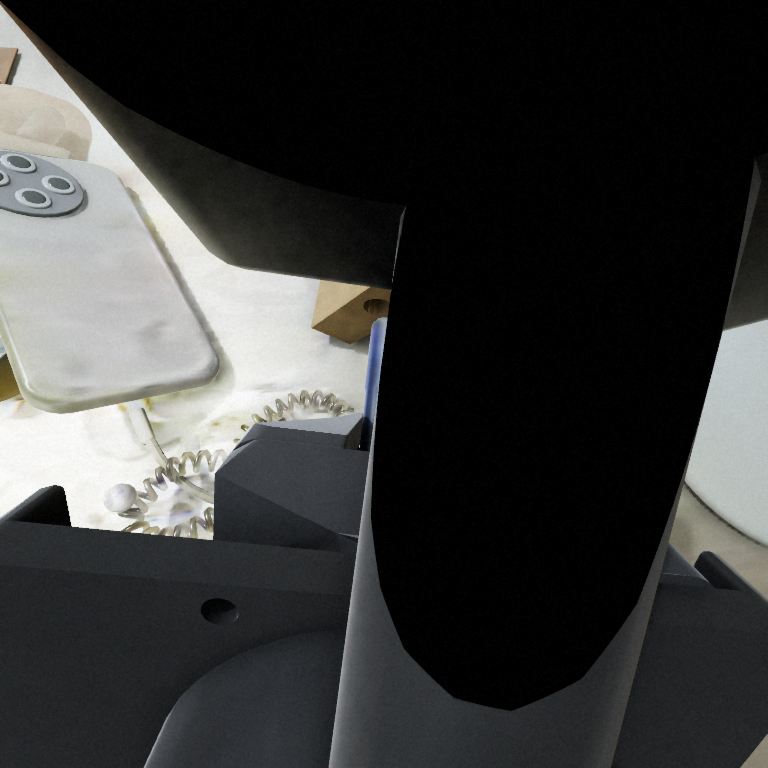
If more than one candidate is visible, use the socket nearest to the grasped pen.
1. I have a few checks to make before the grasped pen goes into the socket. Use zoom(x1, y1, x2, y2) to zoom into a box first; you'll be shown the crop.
zoom(340, 250, 440, 350)
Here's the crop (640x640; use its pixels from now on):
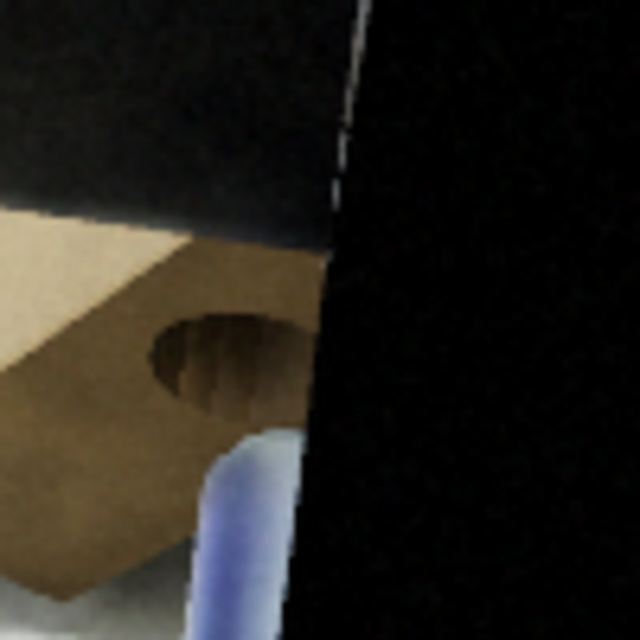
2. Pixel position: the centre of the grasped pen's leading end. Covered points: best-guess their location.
[296, 471]
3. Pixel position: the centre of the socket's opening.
[253, 372]
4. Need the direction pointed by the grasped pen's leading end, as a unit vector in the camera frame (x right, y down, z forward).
[0.08, -0.89, 0.45]
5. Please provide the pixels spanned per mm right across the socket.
13.7
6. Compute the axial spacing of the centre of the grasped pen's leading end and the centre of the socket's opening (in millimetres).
8.5 mm
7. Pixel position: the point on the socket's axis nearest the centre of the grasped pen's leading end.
[239, 474]
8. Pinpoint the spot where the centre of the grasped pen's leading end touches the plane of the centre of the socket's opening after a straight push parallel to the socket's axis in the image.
[309, 369]
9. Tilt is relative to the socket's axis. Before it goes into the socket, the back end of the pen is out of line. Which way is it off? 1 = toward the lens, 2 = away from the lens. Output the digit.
1
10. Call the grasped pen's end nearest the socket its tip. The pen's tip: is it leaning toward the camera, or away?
away
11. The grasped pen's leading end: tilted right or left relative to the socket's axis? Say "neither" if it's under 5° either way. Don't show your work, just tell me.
neither
